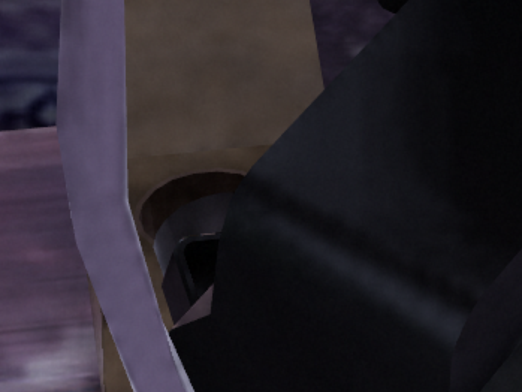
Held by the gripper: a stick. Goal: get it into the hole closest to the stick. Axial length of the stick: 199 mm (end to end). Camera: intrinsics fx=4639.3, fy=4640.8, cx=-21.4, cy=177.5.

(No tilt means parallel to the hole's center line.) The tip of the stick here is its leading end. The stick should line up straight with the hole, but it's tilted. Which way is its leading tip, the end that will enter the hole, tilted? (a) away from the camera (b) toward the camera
a

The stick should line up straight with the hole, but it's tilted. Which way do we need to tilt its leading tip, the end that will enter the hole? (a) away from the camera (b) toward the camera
b

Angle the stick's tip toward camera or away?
toward

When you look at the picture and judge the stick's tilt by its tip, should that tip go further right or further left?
The tip should go further right.

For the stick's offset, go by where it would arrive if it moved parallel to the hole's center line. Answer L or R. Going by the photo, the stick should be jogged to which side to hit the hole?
L

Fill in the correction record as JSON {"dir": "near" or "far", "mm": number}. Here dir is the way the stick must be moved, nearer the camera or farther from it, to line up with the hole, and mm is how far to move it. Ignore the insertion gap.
{"dir": "far", "mm": 1.5}

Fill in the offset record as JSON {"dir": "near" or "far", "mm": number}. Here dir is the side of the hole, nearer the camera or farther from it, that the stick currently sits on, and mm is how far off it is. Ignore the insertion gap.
{"dir": "near", "mm": 1.5}
